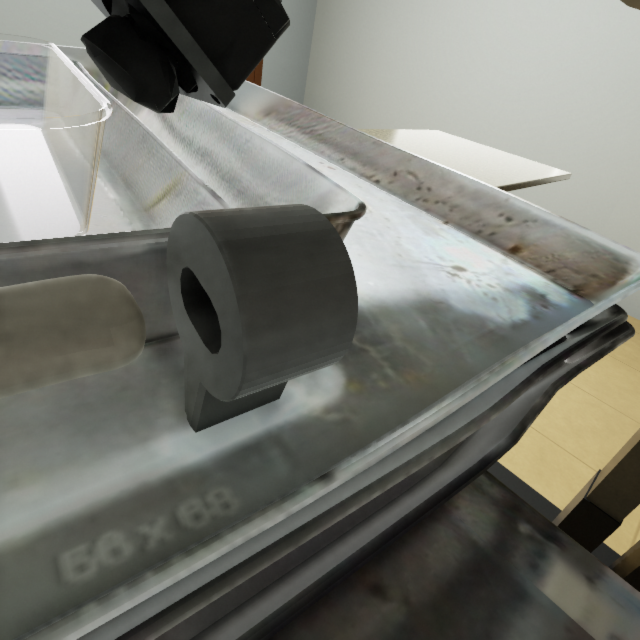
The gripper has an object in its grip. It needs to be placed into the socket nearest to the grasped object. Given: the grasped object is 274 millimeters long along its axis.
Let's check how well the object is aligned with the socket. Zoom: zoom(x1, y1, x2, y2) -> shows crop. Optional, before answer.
zoom(0, 80, 350, 430)
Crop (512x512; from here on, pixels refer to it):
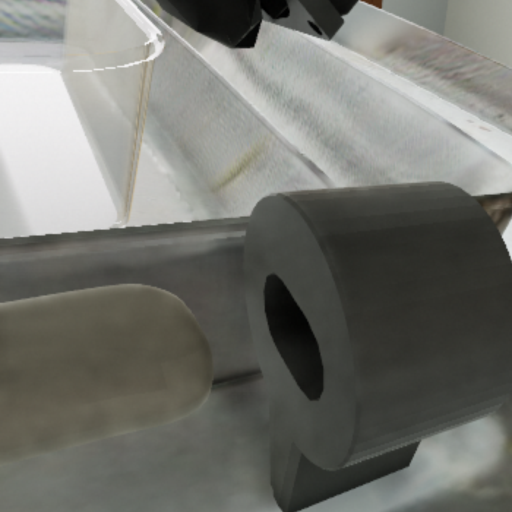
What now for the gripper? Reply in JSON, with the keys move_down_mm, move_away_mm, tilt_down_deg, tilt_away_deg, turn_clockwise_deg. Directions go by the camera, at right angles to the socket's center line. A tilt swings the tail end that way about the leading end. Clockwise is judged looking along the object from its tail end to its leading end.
{"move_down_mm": 2.4, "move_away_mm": -1.3, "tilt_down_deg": -2, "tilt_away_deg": 1, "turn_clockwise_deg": 0}
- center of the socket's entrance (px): x=291, y=336
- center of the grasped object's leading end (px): x=200, y=340
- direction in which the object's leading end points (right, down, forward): [0.78, -0.25, 0.58]
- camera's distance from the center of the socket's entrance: 11.3 cm
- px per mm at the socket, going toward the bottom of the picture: 5.6
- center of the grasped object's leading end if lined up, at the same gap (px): x=206, y=354
